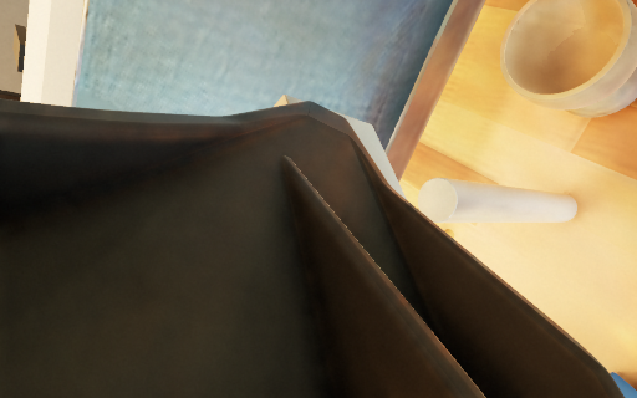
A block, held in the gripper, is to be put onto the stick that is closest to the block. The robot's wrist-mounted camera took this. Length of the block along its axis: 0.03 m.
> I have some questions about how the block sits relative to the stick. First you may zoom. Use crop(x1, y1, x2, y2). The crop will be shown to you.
crop(260, 90, 470, 300)
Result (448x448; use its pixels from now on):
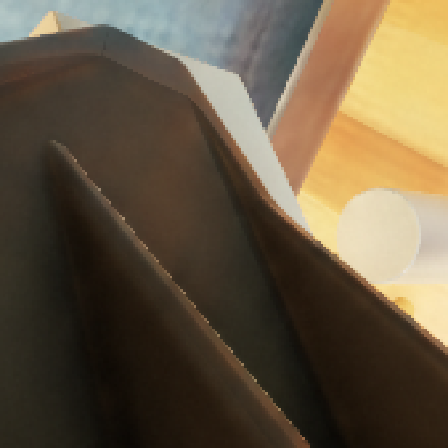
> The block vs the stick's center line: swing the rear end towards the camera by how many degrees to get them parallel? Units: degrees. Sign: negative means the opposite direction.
-1
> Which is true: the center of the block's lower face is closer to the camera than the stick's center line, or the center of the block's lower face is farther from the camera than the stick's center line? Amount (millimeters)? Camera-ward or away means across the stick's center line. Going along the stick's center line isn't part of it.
3.0 mm farther
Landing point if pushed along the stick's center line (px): (358, 234)
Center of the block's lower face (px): (200, 224)
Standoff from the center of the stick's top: 35.8 mm
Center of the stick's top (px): (375, 235)
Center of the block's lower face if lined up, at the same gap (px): (218, 225)
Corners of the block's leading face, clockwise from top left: (104, 195), (239, 72), (327, 261), (164, 369)
